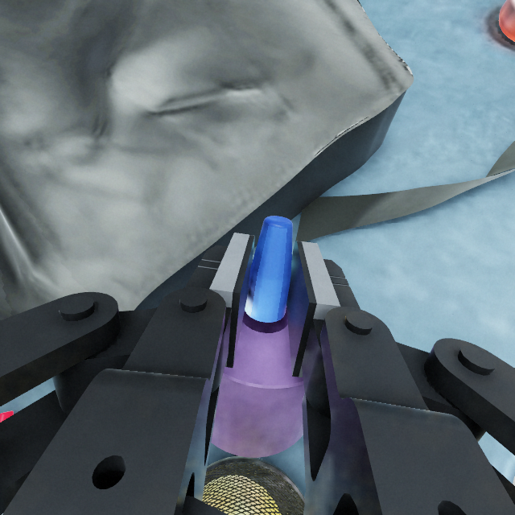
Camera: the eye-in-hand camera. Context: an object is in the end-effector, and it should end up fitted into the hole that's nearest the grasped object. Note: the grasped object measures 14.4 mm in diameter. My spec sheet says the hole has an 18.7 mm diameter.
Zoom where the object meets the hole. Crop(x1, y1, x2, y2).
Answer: crop(160, 210, 370, 420)
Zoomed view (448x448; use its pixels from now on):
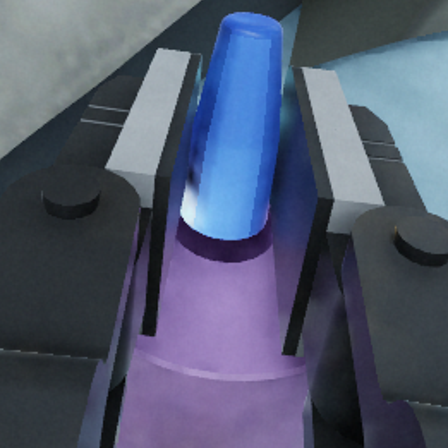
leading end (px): (223, 213)
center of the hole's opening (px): (223, 220)
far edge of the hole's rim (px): (229, 185)
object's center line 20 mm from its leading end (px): (240, 105)
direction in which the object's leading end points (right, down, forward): [-0.12, 0.90, 0.41]
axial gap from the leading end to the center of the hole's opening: 4 mm
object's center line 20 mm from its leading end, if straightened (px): (240, 115)
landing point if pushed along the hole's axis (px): (220, 231)
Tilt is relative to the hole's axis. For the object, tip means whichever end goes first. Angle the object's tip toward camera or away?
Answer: away
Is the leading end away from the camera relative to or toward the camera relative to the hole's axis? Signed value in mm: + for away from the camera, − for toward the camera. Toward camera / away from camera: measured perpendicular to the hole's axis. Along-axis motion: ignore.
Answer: -3
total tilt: 8 degrees
